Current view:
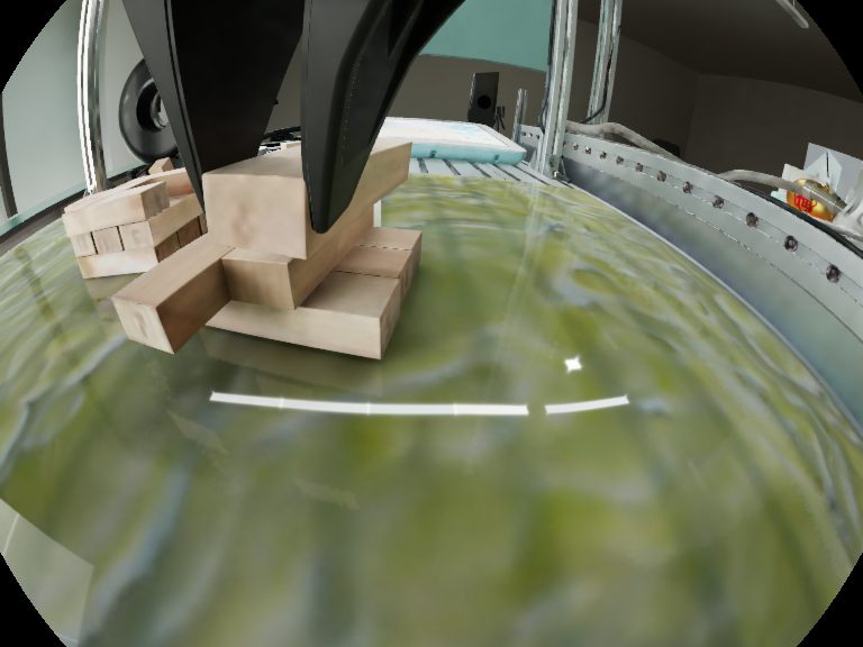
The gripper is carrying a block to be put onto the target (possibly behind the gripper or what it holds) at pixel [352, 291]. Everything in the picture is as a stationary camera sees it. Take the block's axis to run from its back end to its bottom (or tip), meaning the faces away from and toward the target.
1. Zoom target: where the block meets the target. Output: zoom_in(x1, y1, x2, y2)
zoom_in(210, 140, 470, 400)
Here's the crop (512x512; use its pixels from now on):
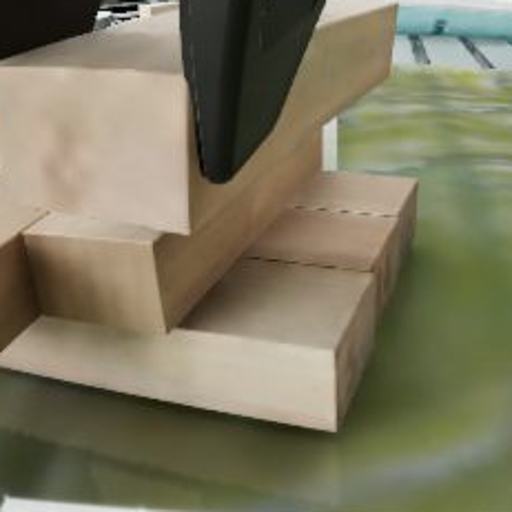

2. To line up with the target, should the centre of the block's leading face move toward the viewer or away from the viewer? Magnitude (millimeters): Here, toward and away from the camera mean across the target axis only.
toward, 4 mm

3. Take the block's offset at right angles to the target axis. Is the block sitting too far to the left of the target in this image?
Yes

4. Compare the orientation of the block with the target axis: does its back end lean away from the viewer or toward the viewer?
toward

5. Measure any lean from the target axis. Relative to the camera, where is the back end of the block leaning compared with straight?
Toward the camera

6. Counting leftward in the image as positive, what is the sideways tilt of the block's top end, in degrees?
-4°

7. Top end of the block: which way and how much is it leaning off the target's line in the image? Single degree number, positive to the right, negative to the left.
4°

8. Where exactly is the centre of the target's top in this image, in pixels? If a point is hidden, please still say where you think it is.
(281, 298)

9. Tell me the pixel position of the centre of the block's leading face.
(244, 116)

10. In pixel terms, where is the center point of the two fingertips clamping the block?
(123, 137)

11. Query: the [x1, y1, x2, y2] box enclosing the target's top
[173, 255, 378, 354]

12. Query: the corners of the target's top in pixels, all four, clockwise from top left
(240, 255), (378, 272), (335, 354), (173, 328)

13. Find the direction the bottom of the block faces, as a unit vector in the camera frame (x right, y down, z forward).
[-0.14, 0.80, 0.58]

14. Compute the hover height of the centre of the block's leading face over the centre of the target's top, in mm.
28 mm

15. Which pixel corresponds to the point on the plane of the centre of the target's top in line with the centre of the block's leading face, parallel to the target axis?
(254, 289)
